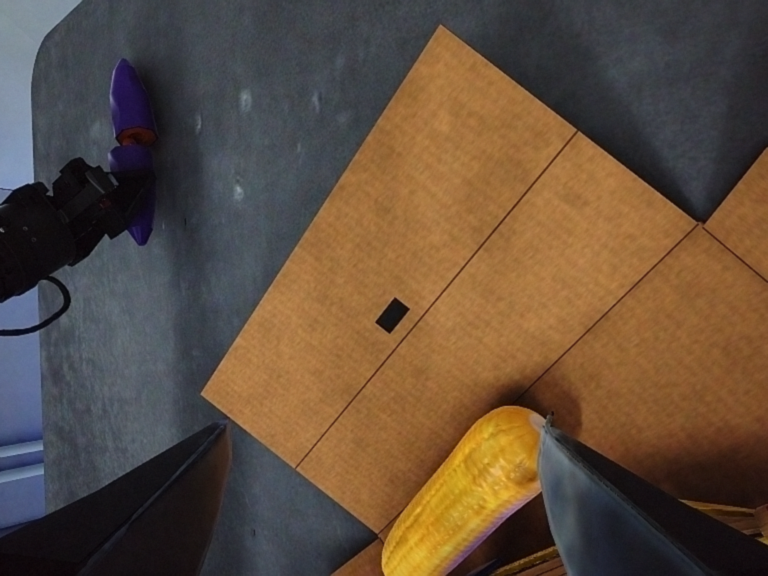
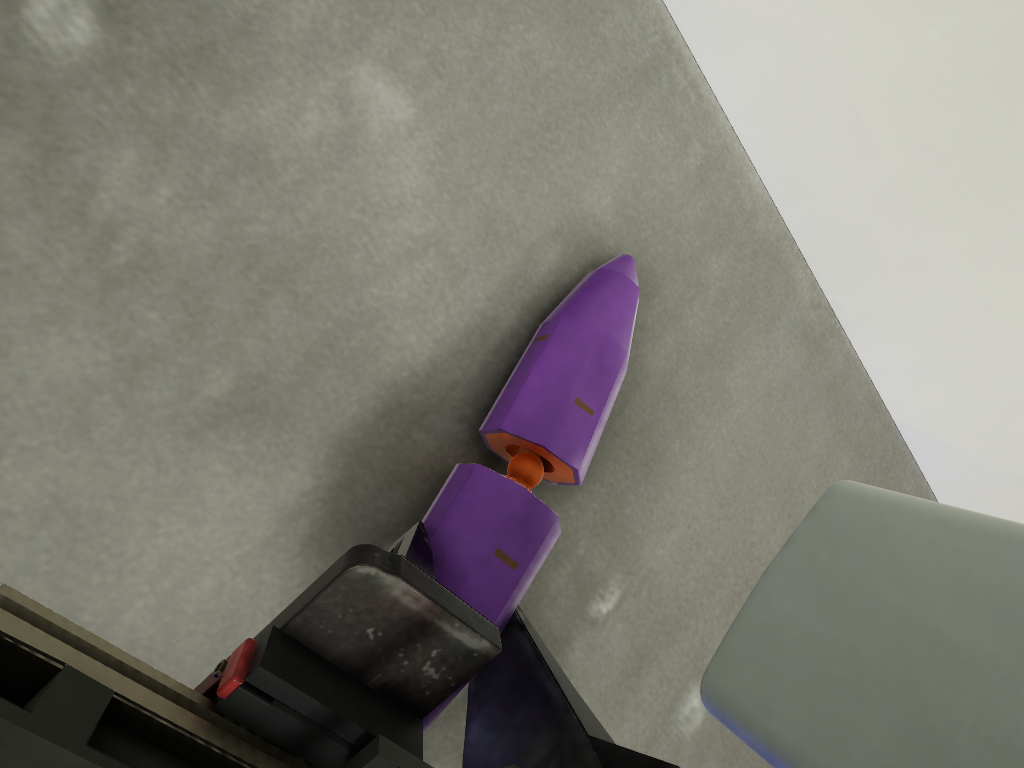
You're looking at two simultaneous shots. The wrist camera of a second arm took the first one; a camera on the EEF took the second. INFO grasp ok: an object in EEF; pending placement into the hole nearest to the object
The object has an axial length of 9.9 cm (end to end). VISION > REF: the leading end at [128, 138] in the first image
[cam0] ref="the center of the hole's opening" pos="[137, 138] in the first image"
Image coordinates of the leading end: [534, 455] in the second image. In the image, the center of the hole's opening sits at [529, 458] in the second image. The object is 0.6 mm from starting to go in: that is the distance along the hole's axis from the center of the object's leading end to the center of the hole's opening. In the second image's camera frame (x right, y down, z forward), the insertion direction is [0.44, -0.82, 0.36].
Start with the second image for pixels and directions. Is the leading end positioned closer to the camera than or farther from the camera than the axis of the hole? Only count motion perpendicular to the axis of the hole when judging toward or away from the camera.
closer

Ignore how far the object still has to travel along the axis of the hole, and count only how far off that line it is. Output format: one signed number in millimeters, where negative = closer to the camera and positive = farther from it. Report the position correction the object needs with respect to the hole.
6.9

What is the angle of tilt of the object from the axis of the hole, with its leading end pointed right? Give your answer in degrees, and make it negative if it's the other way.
5

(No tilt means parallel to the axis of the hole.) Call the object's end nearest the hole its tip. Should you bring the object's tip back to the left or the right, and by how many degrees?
The left, 5°

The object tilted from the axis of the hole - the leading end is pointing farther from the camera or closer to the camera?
farther

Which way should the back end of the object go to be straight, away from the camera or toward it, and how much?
Away from the camera, 3 degrees.

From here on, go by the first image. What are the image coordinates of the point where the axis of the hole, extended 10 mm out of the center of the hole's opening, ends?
[139, 147]

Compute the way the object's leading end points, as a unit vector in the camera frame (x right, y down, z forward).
[-0.20, -0.95, 0.21]

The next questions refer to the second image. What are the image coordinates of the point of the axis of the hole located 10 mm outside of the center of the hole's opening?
[516, 486]

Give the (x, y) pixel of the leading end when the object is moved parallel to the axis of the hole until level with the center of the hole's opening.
[535, 454]

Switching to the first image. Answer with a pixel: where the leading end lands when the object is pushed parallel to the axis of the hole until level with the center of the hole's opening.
[128, 137]
